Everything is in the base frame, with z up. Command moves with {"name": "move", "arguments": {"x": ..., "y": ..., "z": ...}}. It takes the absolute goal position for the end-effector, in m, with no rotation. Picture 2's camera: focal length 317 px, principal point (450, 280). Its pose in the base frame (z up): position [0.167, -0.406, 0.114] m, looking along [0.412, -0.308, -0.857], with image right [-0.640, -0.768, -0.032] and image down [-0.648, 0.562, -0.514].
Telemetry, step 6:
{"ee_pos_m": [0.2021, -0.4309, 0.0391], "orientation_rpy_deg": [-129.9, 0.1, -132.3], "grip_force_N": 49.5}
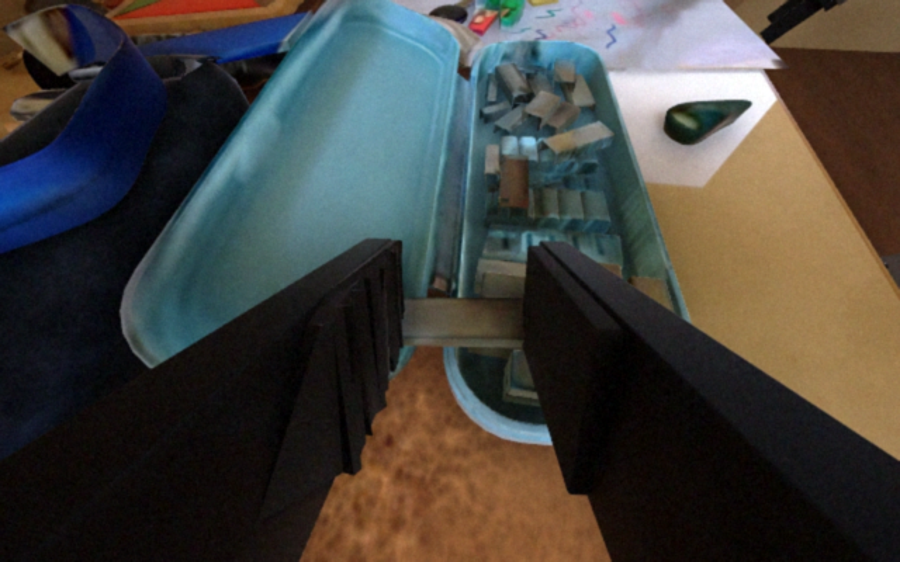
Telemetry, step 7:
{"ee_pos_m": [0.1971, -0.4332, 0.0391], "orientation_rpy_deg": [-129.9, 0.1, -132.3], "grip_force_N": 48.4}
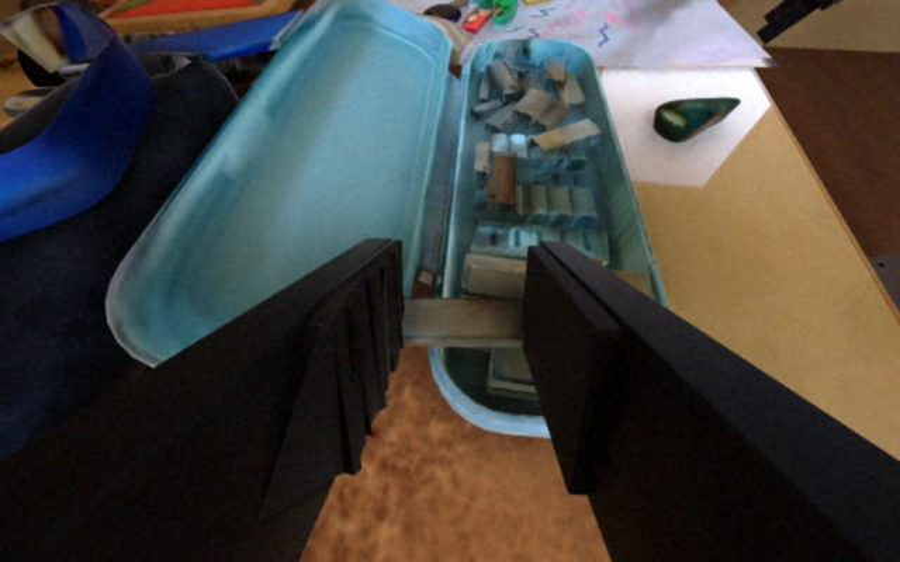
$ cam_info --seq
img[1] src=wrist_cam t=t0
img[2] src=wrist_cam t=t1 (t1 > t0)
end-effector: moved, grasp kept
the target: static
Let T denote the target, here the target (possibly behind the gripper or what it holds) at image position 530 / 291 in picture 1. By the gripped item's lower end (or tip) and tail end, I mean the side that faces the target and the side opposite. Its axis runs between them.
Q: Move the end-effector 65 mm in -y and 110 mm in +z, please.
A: {"name": "move", "arguments": {"x": 0.1971, "y": -0.4982, "z": 0.1491}}
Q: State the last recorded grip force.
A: 48.4 N
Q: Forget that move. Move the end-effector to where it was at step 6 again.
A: {"name": "move", "arguments": {"x": 0.2021, "y": -0.4309, "z": 0.0391}}
